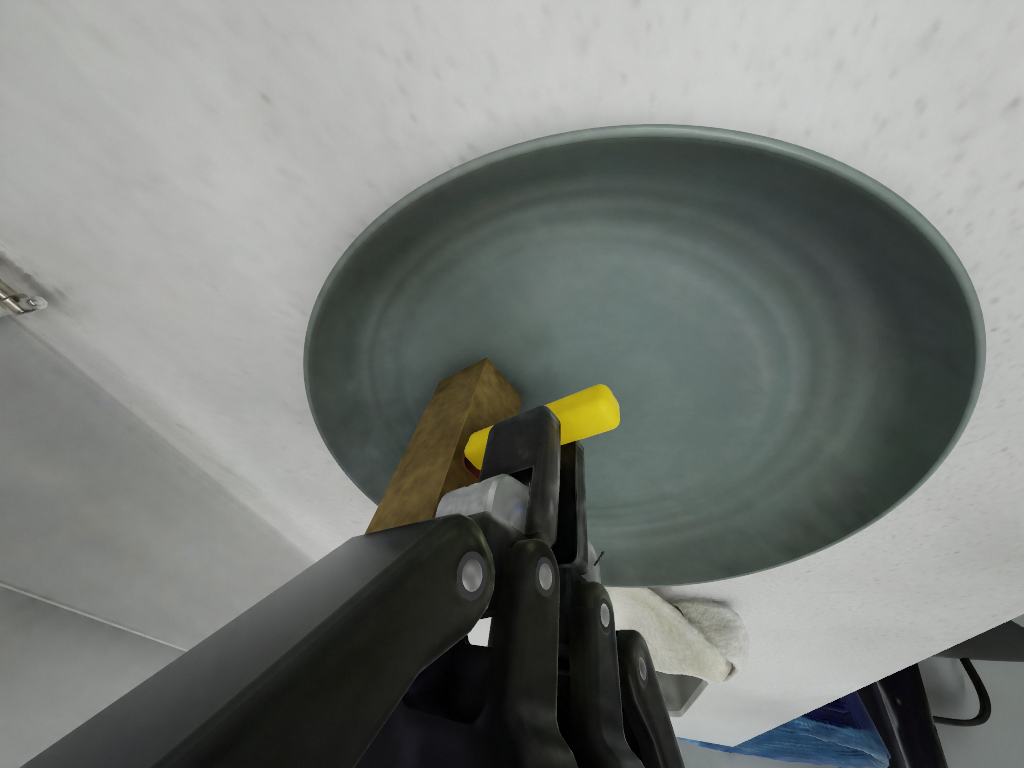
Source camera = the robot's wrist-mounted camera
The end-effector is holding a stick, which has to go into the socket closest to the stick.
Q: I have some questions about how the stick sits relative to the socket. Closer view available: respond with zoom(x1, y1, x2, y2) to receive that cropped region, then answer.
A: zoom(430, 400, 530, 500)
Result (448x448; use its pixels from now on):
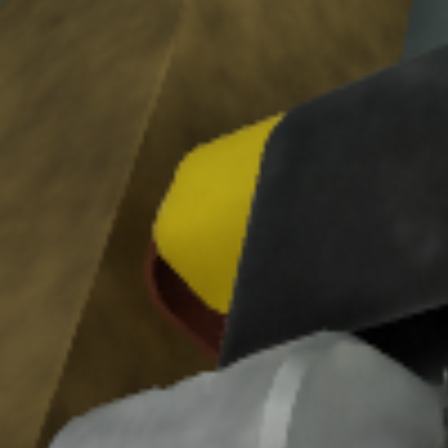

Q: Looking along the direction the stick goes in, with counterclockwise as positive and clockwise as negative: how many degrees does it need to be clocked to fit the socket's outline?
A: 5°

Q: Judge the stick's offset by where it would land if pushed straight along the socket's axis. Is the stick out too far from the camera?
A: No

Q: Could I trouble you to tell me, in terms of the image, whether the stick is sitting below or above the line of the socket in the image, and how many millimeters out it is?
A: Above, 3 mm

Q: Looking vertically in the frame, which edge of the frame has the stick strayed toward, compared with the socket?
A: The top edge
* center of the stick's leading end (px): (194, 237)
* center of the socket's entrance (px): (209, 269)
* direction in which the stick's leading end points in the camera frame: [-0.80, 0.36, 0.48]
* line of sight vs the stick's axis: 51 degrees
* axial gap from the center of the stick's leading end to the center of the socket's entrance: 3 mm
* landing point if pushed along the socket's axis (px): (168, 246)
